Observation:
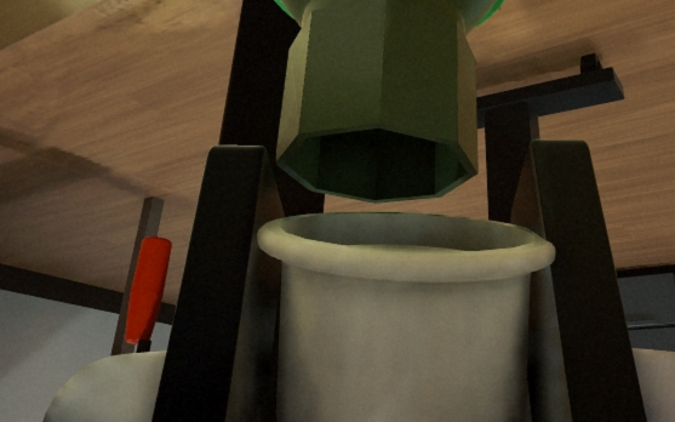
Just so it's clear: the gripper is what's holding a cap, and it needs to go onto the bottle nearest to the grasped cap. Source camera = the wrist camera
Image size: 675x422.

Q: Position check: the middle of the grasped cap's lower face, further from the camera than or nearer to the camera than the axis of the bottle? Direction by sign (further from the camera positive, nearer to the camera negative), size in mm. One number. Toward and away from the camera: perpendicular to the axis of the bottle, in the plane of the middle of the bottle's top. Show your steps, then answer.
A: Leading end at [407, 228], bottle at [377, 168]
Gap along the axis ≈ 12.2 mm
Pushed straight on, it lands at [409, 139]
Its miss has a component of 31.0 px nearer to the camera
Scale that way ≈ 2.97 px/mm
Offset = 31.0 / 2.97 = 10.4 mm
Answer: -10.4

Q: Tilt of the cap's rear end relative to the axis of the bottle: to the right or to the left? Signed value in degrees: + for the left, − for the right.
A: 0

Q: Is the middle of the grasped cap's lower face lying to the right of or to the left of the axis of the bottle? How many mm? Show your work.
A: Leading end at [407, 228], bottle at [377, 168]
Gap along the axis ≈ 12.2 mm
Pushed straight on, it lands at [409, 139]
Its miss has a component of 31.4 px to the right
Scale that way ≈ 7.26 px/mm
Offset = 31.4 / 7.26 = 4.3 mm
Answer: right, 4.3 mm

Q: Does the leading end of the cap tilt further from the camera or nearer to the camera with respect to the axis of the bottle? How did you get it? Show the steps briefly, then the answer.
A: If it were straight, the cap would be seen about 72° from end-on
It's seen about 98° from end-on
Its rear end leans 98 - 72 = 26° further from the camera, so its leading end points nearer to the camera
Answer: nearer
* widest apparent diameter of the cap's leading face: 300 px
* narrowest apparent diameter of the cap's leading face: 43 px
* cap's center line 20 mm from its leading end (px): [400, 392]
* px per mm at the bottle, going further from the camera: 2.7
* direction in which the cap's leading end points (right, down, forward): [0.04, -1.00, 0.01]
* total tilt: 26°
